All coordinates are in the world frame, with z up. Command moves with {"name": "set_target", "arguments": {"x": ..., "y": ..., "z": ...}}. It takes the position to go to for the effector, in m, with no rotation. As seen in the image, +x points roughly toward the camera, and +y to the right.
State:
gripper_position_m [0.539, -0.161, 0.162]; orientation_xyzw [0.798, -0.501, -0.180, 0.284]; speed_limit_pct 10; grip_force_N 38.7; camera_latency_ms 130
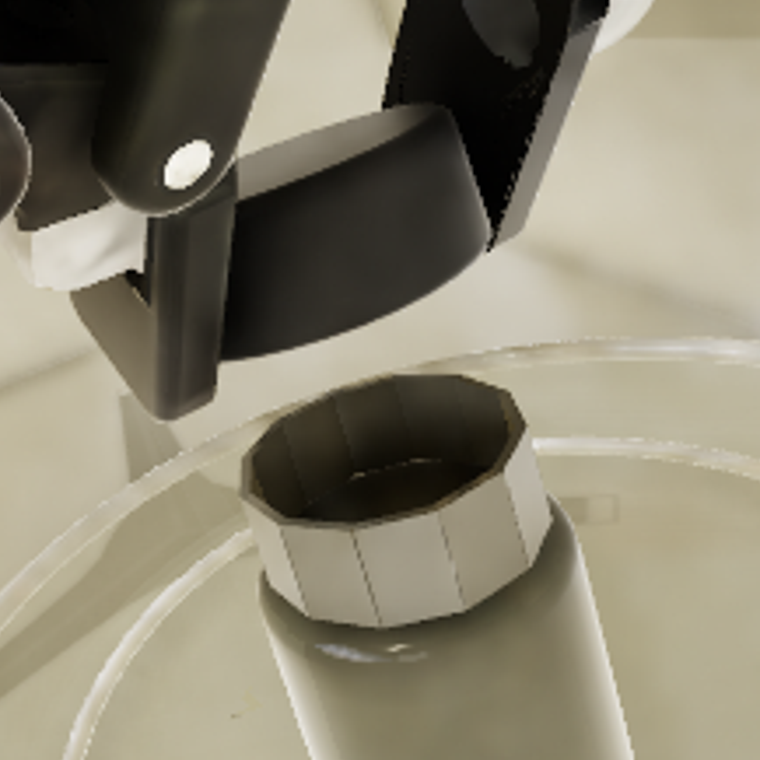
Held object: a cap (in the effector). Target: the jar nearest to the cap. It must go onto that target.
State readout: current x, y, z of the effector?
[0.539, -0.161, 0.162]
